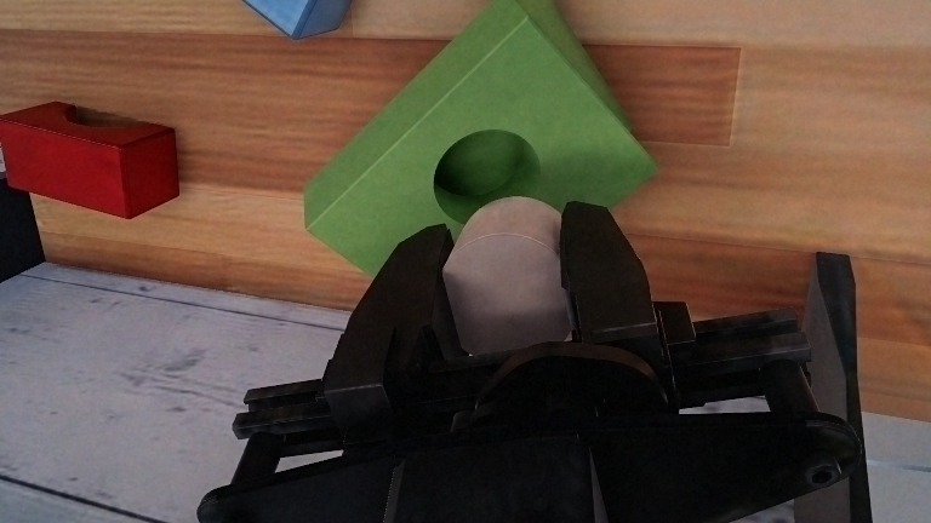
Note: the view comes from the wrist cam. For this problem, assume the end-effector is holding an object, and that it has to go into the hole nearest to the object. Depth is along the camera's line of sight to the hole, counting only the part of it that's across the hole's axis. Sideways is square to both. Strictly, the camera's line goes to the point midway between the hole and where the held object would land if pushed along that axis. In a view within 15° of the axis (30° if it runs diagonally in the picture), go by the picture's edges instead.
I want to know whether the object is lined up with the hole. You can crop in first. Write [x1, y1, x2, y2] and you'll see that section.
[370, 70, 700, 400]
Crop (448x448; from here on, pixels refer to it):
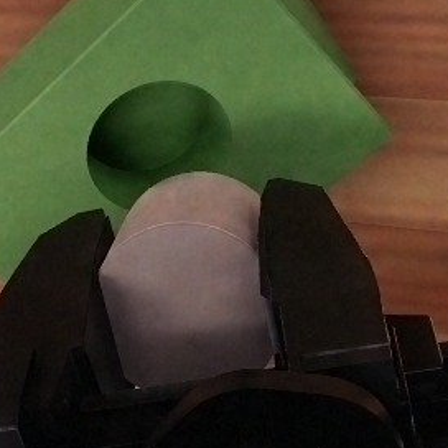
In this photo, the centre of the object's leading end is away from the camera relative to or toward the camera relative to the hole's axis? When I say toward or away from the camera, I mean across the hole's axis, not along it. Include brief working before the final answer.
Leading end at (201, 250), hole at (160, 149)
Gap along the axis ≈ 32.1 mm
Pushed straight in, it lands at (160, 161)
Its miss has a component of 10.6 px away from the camera
Scale that way ≈ 4.34 px/mm
Offset = 10.6 / 4.34 = 2.4 mm
=> Away
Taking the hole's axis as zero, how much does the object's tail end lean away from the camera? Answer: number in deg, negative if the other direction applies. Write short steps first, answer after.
Leading end at (201, 250)
20 mm back along its center line: (191, 292)
If it were straight, that would be at (233, 321)
The difference has a component of 36.2 px toward the camera
At about 4.91 px/mm, that's 36.2 / 4.91 = 7.4 mm
Its tail end leans asin(7.4 / 20) = 22° that way, so its leading end points away from the camera
=> -22
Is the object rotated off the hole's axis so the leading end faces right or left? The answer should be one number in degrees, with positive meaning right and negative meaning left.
12
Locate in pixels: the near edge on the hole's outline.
(132, 88)
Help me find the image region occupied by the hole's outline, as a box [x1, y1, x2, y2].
[86, 80, 232, 213]
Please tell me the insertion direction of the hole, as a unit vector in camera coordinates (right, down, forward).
[-0.20, -0.56, 0.80]
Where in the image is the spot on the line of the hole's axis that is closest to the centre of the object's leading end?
(201, 238)
